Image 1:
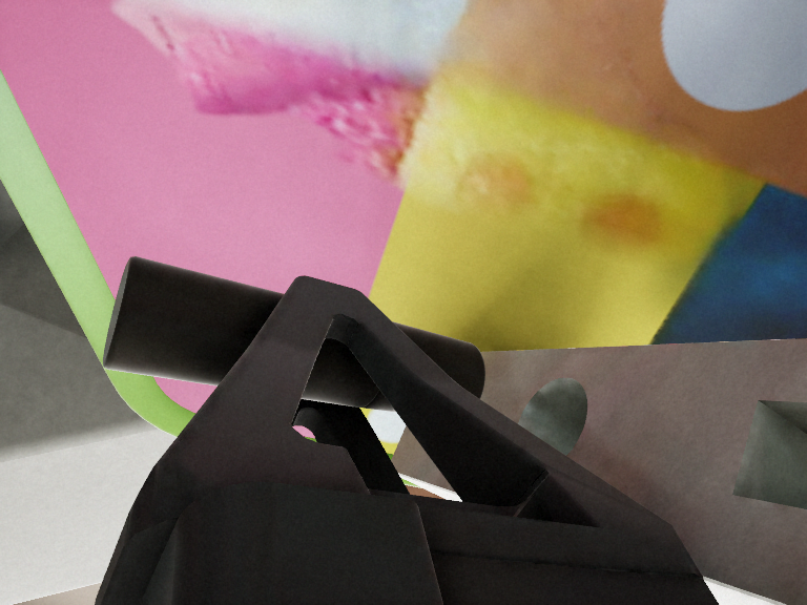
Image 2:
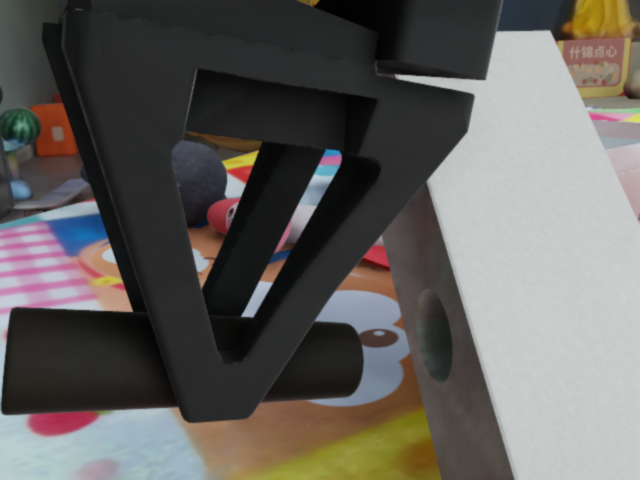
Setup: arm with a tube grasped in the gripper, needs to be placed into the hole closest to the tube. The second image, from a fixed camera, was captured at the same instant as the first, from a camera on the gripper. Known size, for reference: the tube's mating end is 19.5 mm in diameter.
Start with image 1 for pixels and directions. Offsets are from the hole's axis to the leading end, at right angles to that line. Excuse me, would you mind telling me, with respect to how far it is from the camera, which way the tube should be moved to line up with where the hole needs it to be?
Nearer the camera
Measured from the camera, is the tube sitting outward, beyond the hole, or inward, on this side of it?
Outward
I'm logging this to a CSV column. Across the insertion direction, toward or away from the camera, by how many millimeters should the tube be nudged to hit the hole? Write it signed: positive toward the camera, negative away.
3.2
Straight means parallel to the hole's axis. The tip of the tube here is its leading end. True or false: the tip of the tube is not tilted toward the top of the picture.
False
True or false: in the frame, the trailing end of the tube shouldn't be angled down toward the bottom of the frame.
True
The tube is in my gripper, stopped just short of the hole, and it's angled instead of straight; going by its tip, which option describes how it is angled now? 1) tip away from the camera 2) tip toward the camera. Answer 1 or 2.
1
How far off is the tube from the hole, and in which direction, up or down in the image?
1.5 mm down
